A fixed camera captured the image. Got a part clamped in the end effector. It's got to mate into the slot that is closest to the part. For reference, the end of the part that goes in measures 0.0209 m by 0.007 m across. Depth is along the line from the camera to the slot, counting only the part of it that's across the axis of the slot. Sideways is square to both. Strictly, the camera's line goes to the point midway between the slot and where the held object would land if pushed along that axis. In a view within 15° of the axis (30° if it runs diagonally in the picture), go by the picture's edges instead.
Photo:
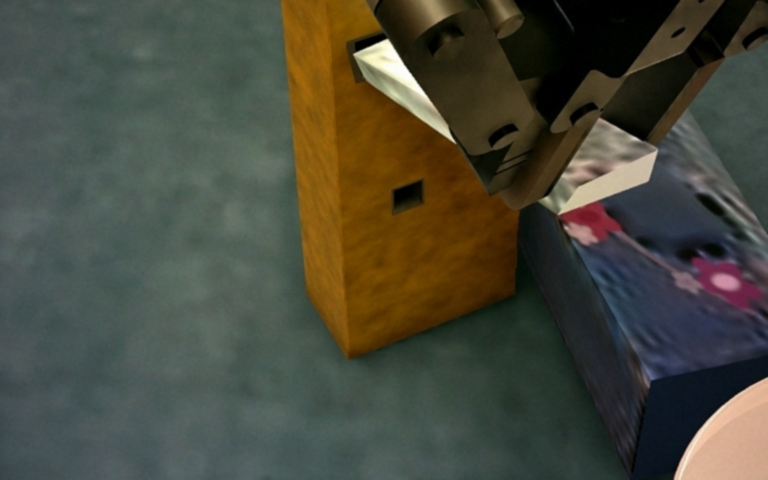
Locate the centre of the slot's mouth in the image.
(405, 45)
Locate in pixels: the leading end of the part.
(393, 51)
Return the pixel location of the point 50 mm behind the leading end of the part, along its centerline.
(521, 129)
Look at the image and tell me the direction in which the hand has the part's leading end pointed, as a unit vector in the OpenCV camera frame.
[-0.51, -0.40, 0.76]
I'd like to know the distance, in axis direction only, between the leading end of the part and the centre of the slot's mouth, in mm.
4.1 mm
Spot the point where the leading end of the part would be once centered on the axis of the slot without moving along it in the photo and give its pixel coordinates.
(413, 55)
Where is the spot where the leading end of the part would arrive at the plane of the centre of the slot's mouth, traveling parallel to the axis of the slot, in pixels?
(385, 40)
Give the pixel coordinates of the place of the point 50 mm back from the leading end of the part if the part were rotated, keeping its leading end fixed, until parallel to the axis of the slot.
(502, 189)
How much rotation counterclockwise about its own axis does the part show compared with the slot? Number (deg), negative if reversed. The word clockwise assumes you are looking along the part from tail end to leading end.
1
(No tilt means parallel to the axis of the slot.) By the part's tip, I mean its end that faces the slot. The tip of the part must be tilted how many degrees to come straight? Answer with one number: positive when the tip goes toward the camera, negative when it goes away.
+10°
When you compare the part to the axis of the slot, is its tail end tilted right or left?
right
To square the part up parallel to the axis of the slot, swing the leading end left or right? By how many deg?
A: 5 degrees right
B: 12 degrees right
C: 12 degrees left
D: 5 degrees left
B
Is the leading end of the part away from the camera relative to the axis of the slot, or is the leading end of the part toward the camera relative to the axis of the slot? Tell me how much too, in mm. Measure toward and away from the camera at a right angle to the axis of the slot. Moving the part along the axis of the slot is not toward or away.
toward, 5.2 mm
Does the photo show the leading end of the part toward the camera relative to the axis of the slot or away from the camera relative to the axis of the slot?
toward
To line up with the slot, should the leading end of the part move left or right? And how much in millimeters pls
right, 3.0 mm
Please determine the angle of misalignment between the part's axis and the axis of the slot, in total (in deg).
16 degrees
